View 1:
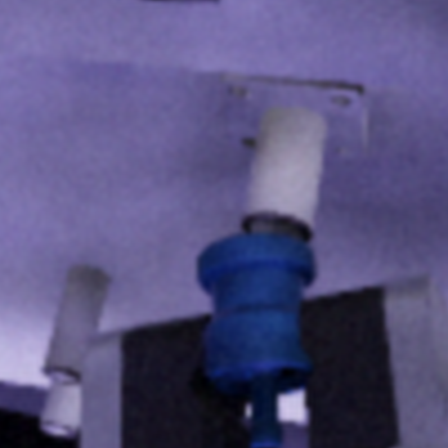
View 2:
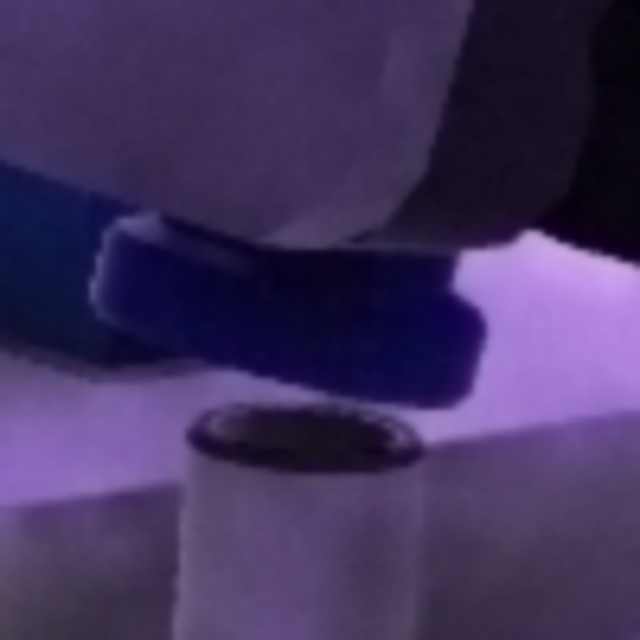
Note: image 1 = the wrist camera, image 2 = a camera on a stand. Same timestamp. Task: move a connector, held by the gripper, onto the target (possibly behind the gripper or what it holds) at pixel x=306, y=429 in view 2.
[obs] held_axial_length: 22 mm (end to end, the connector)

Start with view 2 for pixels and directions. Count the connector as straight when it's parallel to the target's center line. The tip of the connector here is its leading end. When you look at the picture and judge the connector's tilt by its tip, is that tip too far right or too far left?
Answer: The tip is too far left.
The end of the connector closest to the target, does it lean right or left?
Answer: It leans left.
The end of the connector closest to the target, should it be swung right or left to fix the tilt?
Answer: It should be swung right.
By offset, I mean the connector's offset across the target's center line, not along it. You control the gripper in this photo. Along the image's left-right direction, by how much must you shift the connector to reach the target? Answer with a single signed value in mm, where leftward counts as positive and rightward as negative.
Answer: -1.2 mm
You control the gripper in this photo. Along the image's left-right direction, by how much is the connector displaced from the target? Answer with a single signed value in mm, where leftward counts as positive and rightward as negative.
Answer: +1.2 mm
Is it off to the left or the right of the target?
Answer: left
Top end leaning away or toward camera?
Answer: away
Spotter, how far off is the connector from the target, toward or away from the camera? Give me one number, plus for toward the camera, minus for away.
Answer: +1.7 mm
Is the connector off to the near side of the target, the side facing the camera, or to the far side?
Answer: near
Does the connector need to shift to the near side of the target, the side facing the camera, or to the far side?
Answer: far
